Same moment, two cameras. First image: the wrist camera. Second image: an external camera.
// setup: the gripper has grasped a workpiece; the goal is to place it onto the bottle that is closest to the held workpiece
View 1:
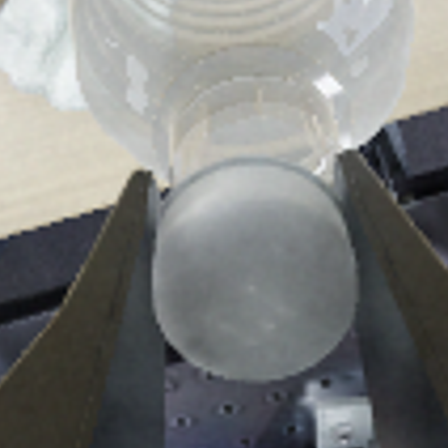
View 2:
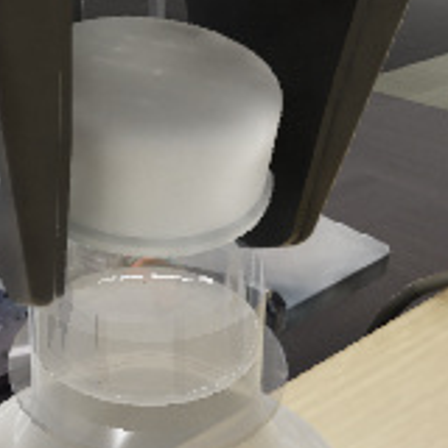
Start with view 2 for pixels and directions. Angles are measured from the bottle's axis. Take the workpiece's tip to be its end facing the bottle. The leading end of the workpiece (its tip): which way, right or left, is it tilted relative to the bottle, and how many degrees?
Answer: Left, 6°
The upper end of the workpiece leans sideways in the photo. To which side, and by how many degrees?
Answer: Right, 6°
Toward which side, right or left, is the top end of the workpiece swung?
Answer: right
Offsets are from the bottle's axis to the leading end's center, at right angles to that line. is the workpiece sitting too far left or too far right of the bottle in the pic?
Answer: too far left
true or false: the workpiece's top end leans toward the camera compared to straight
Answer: true
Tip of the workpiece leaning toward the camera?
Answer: No
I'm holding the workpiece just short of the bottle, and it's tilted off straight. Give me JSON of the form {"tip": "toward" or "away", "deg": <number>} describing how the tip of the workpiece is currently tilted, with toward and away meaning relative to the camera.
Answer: {"tip": "away", "deg": 13}
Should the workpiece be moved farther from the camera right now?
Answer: No
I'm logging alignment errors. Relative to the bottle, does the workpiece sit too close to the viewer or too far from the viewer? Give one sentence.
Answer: It sits too far from the viewer.
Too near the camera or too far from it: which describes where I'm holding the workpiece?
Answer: Too far from it.
